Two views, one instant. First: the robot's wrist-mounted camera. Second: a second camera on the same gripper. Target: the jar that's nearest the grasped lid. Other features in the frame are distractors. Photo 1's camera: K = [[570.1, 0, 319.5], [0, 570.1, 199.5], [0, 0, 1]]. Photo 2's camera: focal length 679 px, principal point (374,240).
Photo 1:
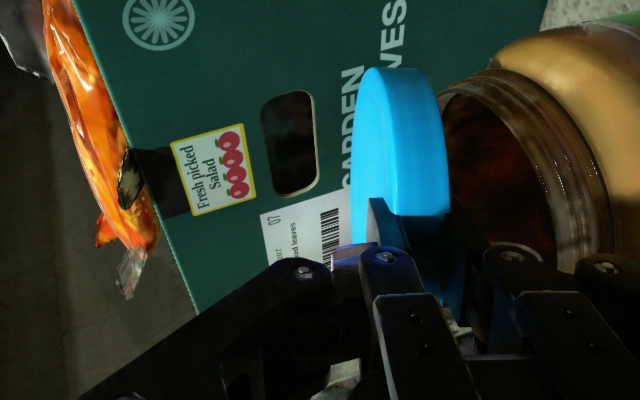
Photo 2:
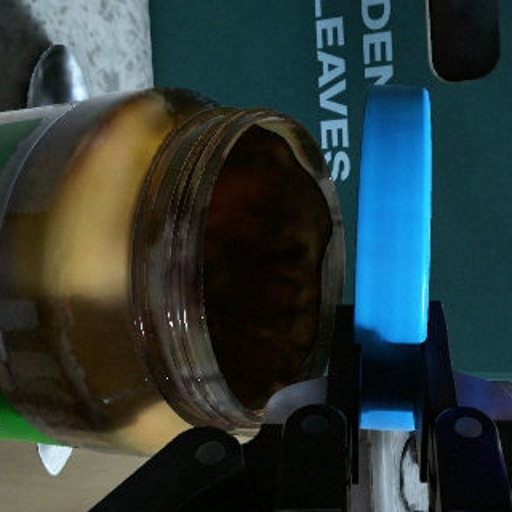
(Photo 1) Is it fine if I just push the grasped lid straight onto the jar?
No. Swing the grasped lid's rear end 17.2 degrees toward the bottom of the picture and 6.6 degrees to the near side, pivoting on its leading end. Shift the grasped lid 8 mm toward the bottom of the picture and 7 mm to the near side. Then push it straight on.
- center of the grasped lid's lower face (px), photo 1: (411,204)
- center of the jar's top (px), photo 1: (475,207)
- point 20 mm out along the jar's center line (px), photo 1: (423,225)
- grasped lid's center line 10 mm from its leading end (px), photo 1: (383,205)
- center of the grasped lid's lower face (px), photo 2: (364,254)
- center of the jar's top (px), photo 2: (287,264)
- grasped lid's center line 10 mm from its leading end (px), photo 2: (399,255)
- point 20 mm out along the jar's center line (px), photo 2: (354,263)
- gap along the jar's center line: 19 mm
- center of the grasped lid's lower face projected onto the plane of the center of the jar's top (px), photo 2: (304,256)
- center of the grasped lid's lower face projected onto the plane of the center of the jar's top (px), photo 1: (458,189)
